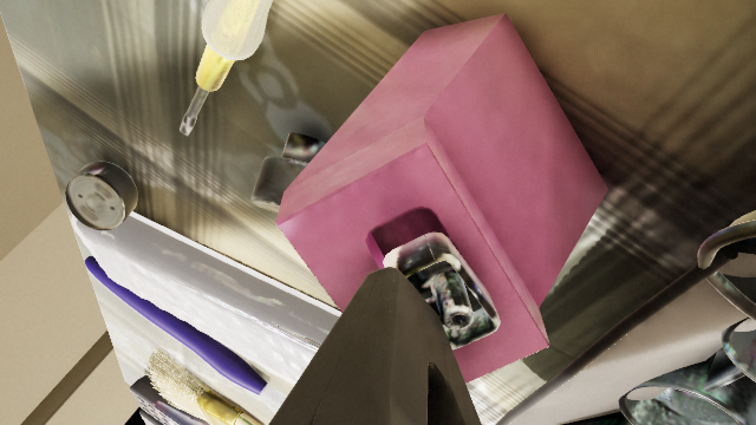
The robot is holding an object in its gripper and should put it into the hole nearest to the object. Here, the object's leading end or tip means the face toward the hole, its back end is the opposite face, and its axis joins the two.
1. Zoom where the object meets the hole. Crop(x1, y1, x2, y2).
crop(290, 150, 520, 380)
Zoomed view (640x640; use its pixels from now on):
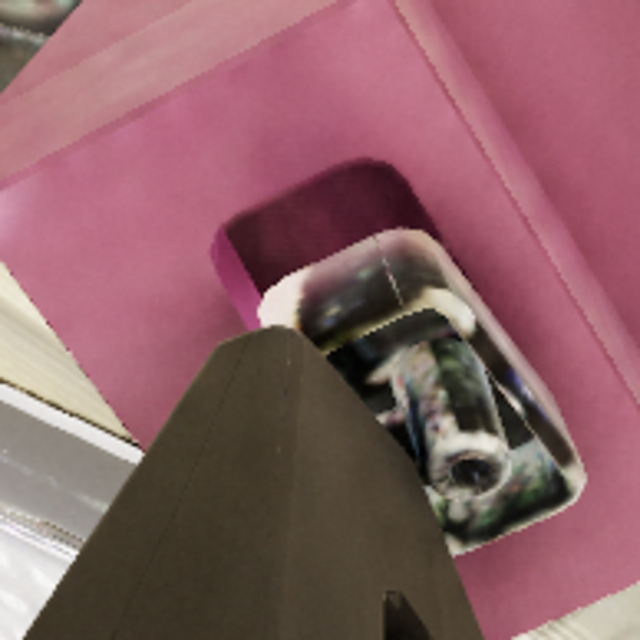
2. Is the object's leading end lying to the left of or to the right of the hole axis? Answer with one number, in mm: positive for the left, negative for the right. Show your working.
Leading end at (409, 352), hole at (368, 322)
Gap along the axis ≈ 4.1 mm
Pushed straight in, it lands at (405, 315)
Its miss has a component of 37.7 px to the right
Scale that way ≈ 17.34 px/mm
Offset = 37.7 / 17.34 = 2.2 mm
=> -2.2
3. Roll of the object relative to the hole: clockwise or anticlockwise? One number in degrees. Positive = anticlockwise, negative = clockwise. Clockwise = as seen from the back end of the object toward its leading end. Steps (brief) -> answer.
Across its leading end, its midline runs from (323, 395) to (496, 308)
Matched to the hole, that would run from (322, 395) to (497, 309)
So it's rolled about 1° anticlockwise
=> 1
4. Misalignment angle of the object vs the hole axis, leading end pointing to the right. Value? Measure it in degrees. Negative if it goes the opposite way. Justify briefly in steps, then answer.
Leading end at (409, 352)
10 mm back along its center line: (439, 478)
If it were straight, that would be at (420, 455)
The difference has a component of 17.2 px to the right
At about 19.24 px/mm, that's 17.2 / 19.24 = 0.9 mm
Its back end leans asin(0.9 / 10) = 5° that way, so its leading end points to the left
=> -5
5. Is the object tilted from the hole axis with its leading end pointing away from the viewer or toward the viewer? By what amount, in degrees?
10° toward
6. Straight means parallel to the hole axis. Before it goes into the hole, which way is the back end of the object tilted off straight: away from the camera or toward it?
The back end is tilted 10° away from the camera.
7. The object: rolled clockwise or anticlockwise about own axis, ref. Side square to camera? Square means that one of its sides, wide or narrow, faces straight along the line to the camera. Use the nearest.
anticlockwise
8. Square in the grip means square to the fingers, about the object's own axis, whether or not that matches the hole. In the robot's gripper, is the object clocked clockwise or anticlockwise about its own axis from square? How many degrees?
0°
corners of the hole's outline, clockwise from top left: (182, 241), (381, 139), (546, 401), (356, 490)
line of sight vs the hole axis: 32°
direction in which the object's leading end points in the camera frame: [-0.10, -0.60, 0.80]
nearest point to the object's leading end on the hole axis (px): (370, 360)
